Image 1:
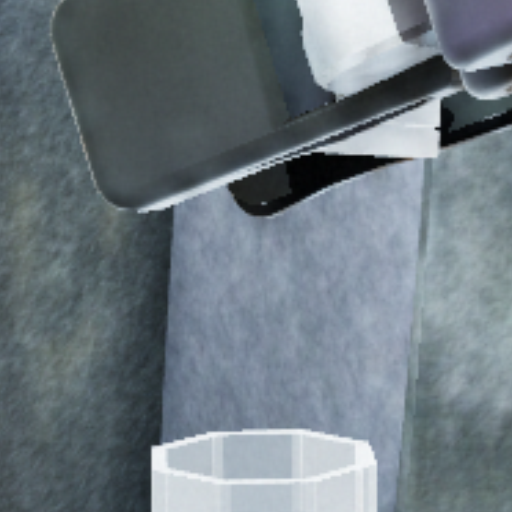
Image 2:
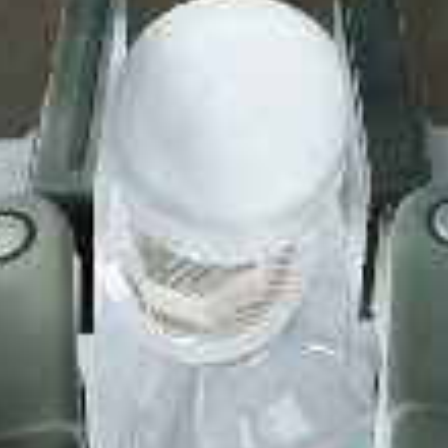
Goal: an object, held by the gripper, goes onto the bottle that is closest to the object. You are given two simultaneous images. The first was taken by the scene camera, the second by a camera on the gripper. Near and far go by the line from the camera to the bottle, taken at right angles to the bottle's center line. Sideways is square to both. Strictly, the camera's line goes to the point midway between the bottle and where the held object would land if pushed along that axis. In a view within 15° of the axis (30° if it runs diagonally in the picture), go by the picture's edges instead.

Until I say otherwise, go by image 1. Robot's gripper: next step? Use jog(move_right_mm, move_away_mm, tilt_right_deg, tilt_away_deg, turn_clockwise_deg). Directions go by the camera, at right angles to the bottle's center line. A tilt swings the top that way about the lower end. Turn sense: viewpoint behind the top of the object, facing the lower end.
jog(-3.2, -6.8, -4, -7, 0)
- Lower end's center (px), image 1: [294, 149]
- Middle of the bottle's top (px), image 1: [261, 455]
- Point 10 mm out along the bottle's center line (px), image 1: [261, 354]
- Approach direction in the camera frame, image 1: [-0.01, 1.00, 0.09]
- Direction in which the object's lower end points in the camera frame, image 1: [-0.06, 1.00, -0.03]
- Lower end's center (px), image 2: [231, 141]
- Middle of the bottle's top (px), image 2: [198, 219]
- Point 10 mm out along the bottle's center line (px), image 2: [189, 195]
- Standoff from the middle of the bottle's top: 29 mm
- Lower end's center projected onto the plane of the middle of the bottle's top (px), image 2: [252, 219]
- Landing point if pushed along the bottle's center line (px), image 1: [294, 439]
